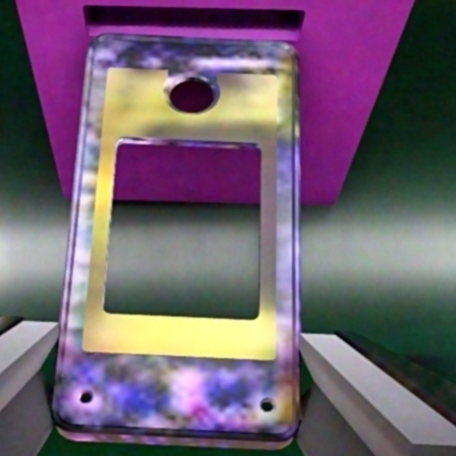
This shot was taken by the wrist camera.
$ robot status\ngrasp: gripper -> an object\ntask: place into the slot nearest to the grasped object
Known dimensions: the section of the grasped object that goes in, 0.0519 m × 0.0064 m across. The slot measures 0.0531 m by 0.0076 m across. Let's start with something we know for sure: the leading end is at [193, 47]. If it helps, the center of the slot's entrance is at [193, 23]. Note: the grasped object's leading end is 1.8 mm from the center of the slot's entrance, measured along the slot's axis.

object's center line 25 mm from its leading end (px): [190, 129]
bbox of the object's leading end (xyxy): [94, 30, 294, 63]
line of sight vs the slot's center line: 39°
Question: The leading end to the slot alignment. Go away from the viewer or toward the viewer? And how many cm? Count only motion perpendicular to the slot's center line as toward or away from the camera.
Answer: toward, 0.5 cm
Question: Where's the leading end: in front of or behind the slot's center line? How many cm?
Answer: behind, 0.5 cm
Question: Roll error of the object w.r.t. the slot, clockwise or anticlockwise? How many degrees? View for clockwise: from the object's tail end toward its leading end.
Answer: clockwise, 1°
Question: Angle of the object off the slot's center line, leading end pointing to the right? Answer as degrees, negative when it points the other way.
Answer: 1
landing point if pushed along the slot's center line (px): [193, 41]
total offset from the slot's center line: 0.5 cm
